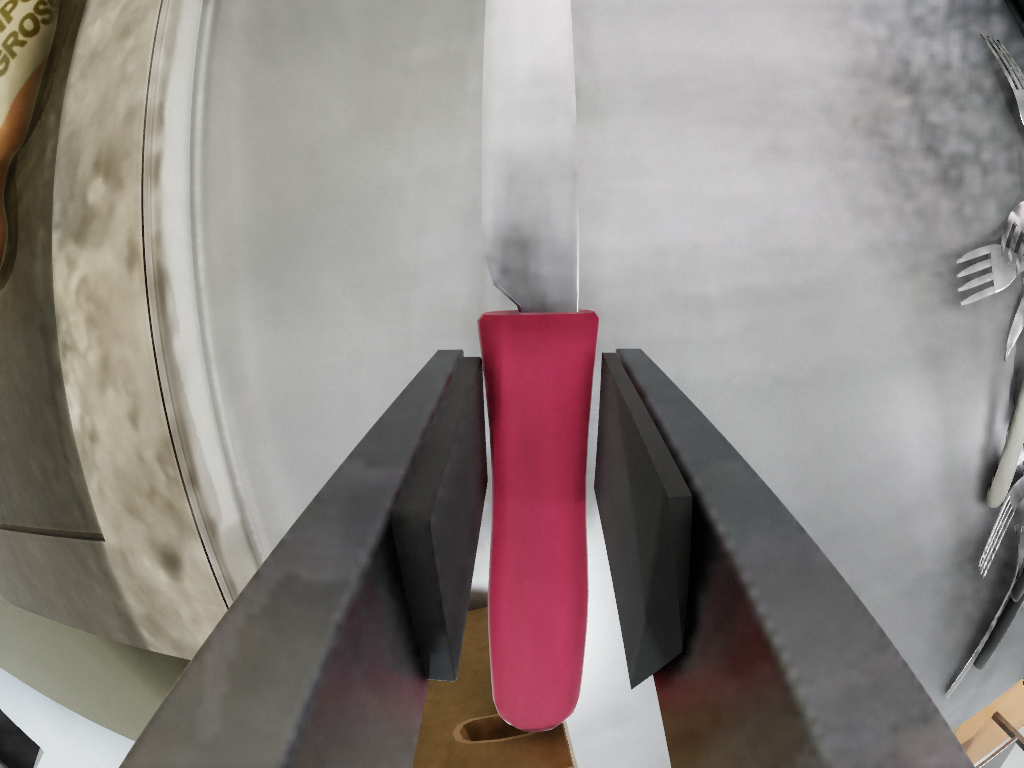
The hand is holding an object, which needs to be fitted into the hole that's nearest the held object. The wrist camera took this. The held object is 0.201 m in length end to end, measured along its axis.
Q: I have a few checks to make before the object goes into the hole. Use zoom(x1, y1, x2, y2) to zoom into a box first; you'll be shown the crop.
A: zoom(380, 468, 680, 768)
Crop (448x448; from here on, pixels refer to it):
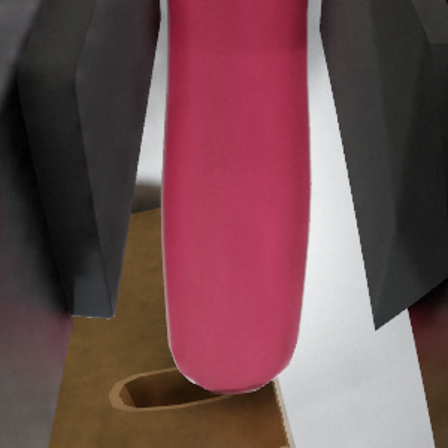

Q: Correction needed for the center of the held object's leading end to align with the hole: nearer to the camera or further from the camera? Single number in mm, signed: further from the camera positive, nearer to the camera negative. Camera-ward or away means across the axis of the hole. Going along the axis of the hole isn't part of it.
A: 7

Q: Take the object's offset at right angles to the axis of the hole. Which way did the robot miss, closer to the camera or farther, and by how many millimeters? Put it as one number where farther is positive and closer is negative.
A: -7 mm

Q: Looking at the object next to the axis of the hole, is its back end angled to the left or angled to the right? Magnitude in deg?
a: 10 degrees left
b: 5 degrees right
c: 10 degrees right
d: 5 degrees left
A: c

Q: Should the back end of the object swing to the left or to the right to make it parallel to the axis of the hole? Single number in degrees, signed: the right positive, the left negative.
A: -10

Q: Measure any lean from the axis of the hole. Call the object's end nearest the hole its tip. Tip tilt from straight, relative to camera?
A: 13° away from the camera.

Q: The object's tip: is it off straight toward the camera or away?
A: Away, by 13°.
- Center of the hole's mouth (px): [178, 386]
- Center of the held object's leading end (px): [232, 383]
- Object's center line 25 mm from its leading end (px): [235, 297]
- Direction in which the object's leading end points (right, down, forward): [0.02, 0.96, 0.28]
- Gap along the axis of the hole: 3 mm
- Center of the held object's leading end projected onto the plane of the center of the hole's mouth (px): [237, 395]
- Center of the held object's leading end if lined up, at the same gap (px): [173, 374]
